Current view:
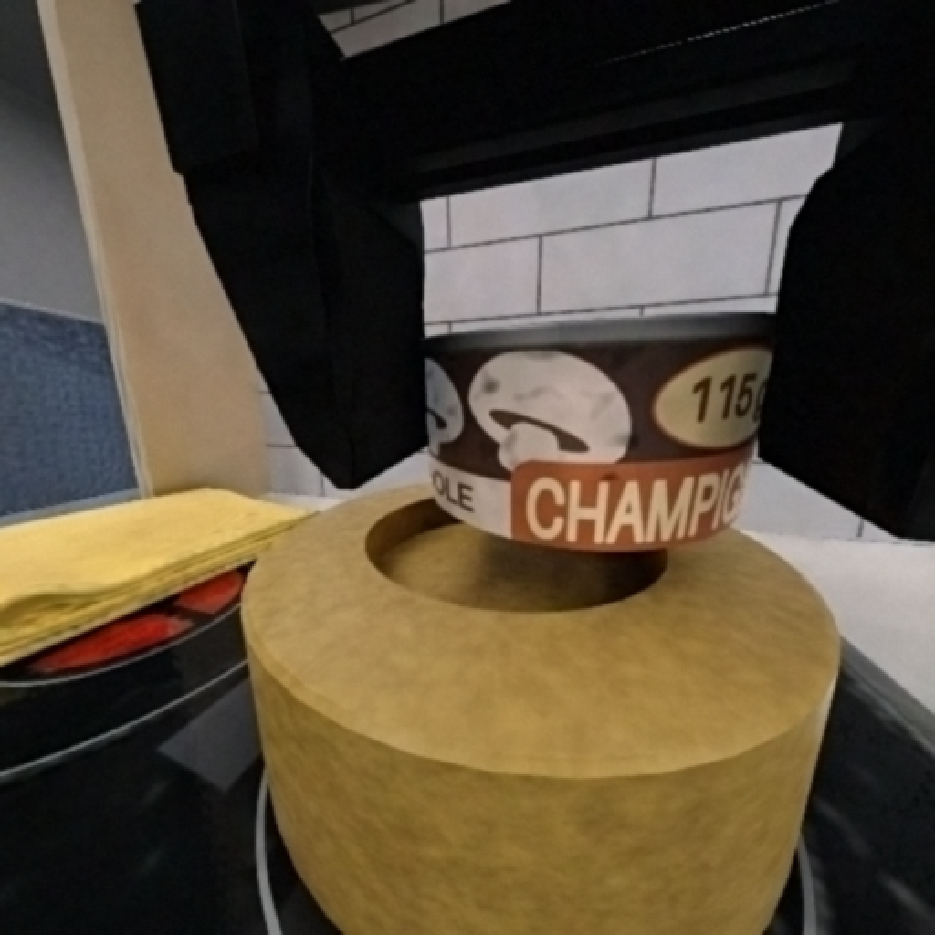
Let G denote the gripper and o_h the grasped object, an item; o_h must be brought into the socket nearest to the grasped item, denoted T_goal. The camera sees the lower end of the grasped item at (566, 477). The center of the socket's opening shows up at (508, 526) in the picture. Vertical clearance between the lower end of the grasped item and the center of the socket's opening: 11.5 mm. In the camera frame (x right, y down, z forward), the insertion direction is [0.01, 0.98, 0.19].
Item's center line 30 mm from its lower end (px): (573, 340)
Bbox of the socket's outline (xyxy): [364, 490, 667, 612]
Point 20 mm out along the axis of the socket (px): (509, 442)
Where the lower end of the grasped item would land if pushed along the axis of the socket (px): (564, 523)
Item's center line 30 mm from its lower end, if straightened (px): (572, 342)
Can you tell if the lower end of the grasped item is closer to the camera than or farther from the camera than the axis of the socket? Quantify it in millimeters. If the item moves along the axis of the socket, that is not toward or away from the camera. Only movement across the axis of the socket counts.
Farther, 4 mm
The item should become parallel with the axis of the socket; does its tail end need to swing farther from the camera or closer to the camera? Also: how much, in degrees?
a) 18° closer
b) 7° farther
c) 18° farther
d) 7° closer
b
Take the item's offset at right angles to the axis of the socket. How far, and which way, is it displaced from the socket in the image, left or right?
13 mm right
